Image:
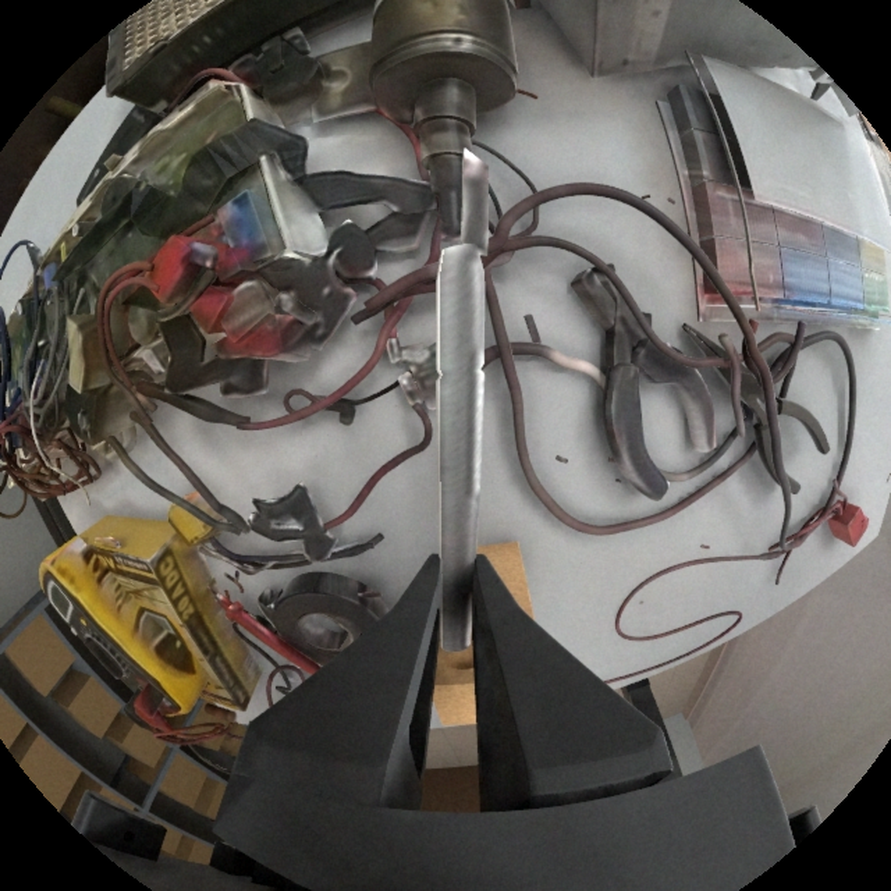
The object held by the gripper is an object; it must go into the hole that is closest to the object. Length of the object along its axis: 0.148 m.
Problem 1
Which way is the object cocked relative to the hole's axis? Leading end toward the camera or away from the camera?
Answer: away
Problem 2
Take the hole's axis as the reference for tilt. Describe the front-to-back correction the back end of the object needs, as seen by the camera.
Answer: Leaning away from the camera
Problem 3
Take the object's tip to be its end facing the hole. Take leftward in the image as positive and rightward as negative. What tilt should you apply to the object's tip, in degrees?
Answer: -8°
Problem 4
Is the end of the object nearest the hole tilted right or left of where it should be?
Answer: left
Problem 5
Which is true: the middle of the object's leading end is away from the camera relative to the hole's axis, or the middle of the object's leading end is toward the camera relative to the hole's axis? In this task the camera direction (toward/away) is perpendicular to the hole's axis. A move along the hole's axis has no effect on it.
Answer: away
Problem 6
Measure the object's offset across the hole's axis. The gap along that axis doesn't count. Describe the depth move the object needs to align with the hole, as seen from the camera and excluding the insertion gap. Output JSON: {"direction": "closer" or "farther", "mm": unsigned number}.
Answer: {"direction": "closer", "mm": 1}
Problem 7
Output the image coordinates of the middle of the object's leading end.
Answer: [454, 648]
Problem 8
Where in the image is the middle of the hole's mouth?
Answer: [464, 659]
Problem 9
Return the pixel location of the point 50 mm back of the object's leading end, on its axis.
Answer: [456, 549]
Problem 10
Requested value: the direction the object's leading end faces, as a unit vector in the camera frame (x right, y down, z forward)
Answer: [0.00, 0.90, 0.43]
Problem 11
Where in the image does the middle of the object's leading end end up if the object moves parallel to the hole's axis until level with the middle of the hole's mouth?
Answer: [456, 658]
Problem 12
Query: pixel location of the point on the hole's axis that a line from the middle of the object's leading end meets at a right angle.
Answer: [462, 648]
